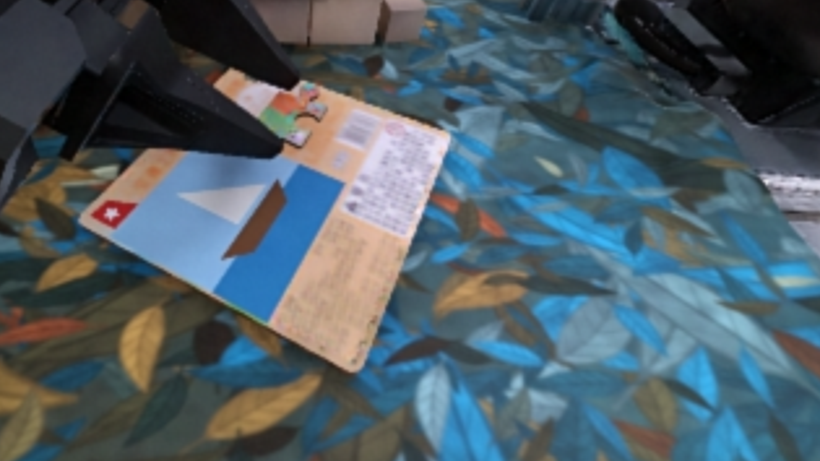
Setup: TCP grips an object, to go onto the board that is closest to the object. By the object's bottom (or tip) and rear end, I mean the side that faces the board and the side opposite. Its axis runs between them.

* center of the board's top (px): (283, 173)
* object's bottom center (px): (289, 120)
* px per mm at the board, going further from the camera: 1.5
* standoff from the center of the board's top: 33 mm
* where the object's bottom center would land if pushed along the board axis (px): (288, 164)
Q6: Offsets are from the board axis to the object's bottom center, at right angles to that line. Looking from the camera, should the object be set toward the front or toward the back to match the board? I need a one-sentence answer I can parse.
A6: It should be set toward the front.
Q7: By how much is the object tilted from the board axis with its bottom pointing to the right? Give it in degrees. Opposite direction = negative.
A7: +2
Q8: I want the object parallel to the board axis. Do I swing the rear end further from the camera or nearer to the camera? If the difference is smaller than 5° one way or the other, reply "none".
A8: none
